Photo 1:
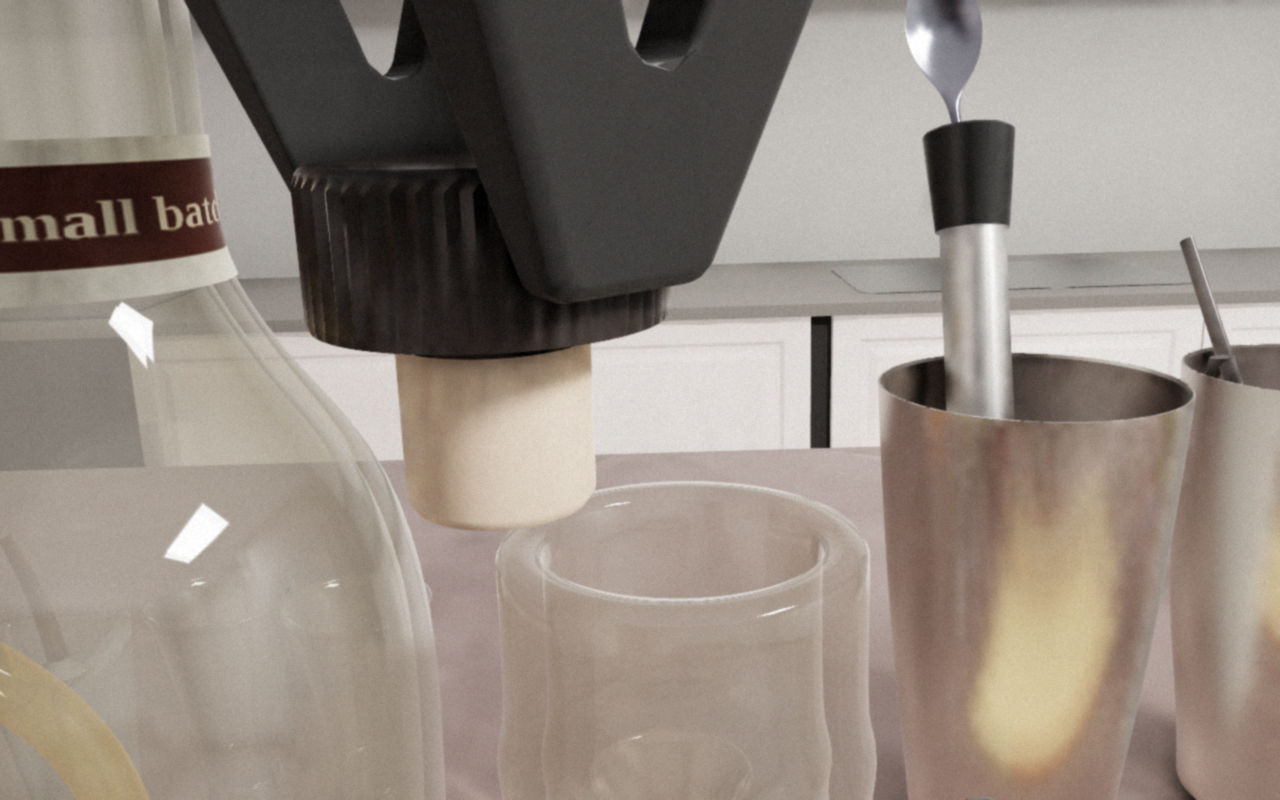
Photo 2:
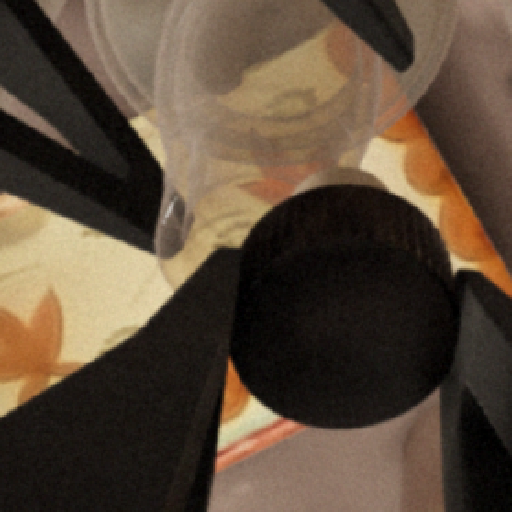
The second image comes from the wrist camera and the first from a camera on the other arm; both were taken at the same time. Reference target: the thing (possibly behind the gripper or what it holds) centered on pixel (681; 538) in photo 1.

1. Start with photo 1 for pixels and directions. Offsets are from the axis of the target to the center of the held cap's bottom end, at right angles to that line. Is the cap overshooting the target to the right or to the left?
left

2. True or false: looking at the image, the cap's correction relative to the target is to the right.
True

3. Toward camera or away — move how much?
3 mm toward the camera.

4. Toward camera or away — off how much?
3 mm away from the camera.

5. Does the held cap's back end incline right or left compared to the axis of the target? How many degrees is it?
right, 0.3°

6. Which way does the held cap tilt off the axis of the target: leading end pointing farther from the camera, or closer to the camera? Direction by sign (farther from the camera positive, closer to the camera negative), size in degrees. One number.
0.8

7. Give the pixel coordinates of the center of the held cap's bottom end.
(503, 499)

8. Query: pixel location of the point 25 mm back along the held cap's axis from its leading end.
(484, 190)

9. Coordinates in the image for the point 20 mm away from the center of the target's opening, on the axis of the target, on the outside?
(675, 293)

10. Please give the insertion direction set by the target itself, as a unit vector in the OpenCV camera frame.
[0.03, 0.97, 0.24]

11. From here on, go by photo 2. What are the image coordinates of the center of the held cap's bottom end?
(341, 209)

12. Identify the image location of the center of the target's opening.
(258, 247)

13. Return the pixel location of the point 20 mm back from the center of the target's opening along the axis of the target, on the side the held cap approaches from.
(251, 341)

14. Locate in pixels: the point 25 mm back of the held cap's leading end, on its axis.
(345, 327)

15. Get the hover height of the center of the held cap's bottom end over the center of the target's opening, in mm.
3 mm

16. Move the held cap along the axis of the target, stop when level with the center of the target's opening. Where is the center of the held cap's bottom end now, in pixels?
(340, 197)

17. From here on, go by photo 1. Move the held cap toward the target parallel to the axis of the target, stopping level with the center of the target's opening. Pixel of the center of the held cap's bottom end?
(505, 535)
